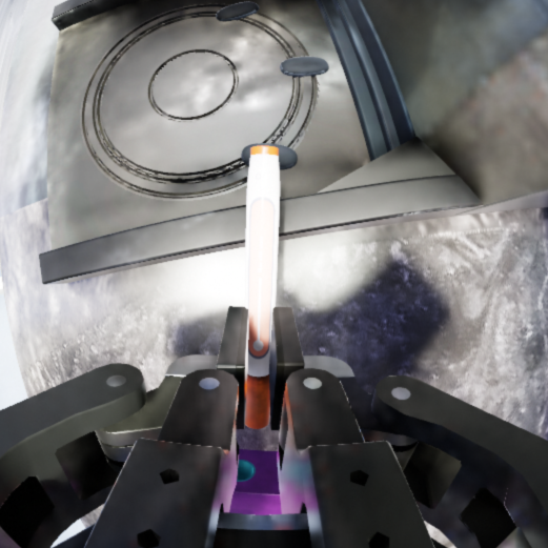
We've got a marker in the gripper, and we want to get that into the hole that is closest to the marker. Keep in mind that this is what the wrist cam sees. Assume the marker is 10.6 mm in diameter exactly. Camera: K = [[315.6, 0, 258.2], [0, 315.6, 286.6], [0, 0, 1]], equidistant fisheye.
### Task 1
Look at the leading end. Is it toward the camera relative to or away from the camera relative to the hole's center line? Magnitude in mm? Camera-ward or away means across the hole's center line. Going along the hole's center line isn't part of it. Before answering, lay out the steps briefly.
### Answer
Leading end at (256, 421), hole at (239, 470)
Gap along the axis ≈ 24.8 mm
Pushed straight in, it lands at (256, 464)
Its miss has a component of 6.1 px away from the camera
Scale that way ≈ 1.63 px/mm
Offset = 6.1 / 1.63 = 3.7 mm
=> away, 3.7 mm

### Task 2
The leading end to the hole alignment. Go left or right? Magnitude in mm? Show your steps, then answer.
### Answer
Leading end at (256, 421), hole at (239, 470)
Gap along the axis ≈ 24.8 mm
Pushed straight in, it lands at (256, 464)
Its miss has a component of 16.4 px right
Scale that way ≈ 2.36 px/mm
Offset = 16.4 / 2.36 = 6.9 mm
=> left, 6.9 mm

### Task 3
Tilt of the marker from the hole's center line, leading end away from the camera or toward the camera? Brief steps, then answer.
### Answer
If it were straight, the marker would be seen about 51° from end-on
It's seen about 50° from end-on
Its rear end leans 51 - 50 = 1° toward the camera, so its leading end points away from the camera
=> away

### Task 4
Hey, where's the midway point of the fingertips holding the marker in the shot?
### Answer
(259, 333)

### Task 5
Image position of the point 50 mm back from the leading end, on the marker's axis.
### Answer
(260, 298)

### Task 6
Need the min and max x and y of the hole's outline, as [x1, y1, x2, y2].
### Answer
[225, 460, 253, 480]

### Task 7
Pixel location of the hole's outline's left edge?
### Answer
(225, 470)

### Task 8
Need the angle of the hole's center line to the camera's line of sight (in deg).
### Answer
42°

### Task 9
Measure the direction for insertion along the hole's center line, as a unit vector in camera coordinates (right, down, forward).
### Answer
[-0.01, 0.97, 0.25]

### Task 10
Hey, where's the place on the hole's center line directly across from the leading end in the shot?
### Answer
(238, 427)

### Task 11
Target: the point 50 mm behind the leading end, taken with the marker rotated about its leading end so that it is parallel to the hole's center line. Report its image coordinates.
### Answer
(257, 297)
